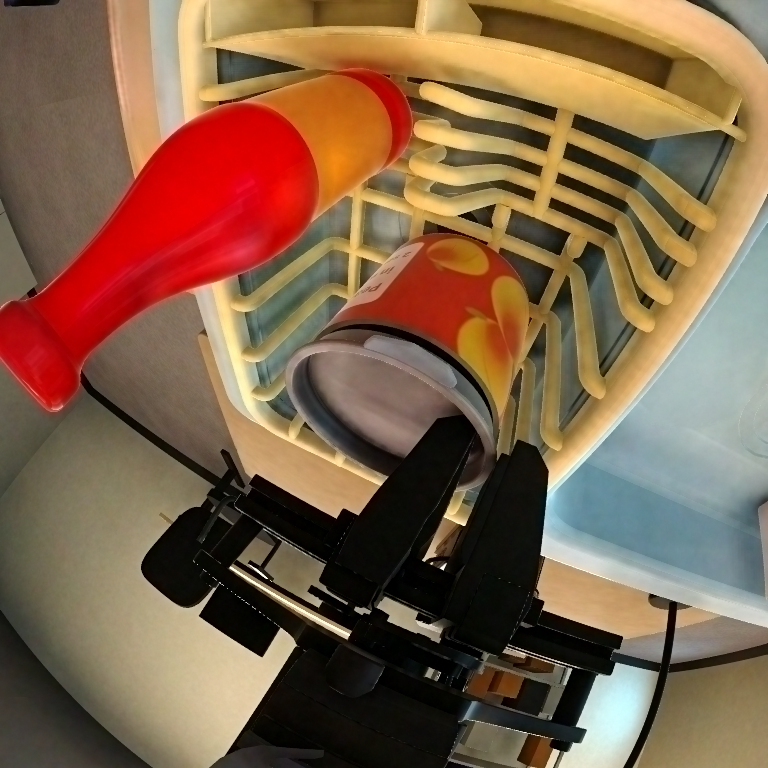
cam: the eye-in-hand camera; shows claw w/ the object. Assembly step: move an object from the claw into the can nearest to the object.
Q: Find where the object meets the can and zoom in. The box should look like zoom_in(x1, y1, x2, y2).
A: zoom_in(210, 210, 570, 570)
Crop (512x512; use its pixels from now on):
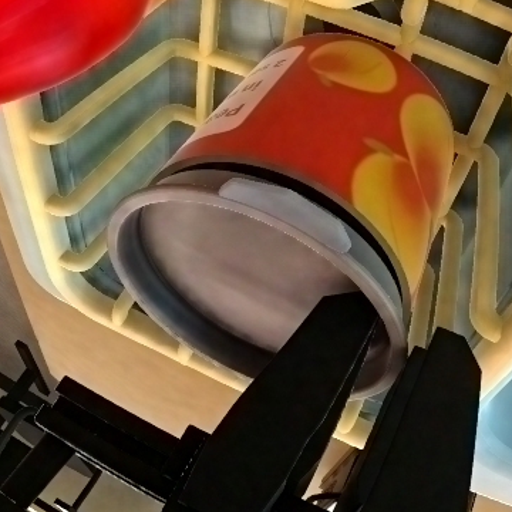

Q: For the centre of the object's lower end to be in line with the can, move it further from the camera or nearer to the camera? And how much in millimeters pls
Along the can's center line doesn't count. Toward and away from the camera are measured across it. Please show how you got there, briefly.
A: Leading end at (263, 280), can at (266, 275)
Gap along the axis ≈ 4.2 mm
Pushed straight in, it lands at (271, 265)
Its miss has a component of 10.4 px nearer to the camera
Scale that way ≈ 2.75 px/mm
Offset = 10.4 / 2.75 = 3.8 mm
Answer: Further, 3.8 mm

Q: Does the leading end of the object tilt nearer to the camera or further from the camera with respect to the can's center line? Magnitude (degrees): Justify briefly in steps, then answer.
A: Leading end at (263, 280)
10 mm back along its center line: (242, 318)
If it were straight, that would be at (242, 317)
The difference has a component of 1.6 px further from the camera
At about 2.57 px/mm, that's 1.6 / 2.57 = 0.6 mm
Its tail end leans asin(0.6 / 10) = 3° that way, so its leading end points nearer to the camera
Answer: Nearer, 3°
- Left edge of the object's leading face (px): (139, 211)
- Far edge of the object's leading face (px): (232, 332)
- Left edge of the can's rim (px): (147, 206)
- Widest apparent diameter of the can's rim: 279 px
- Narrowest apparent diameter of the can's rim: 165 px
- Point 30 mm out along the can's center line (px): (201, 388)
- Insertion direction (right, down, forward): [0.43, -0.68, 0.60]
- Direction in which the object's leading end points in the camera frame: [0.43, -0.72, 0.55]
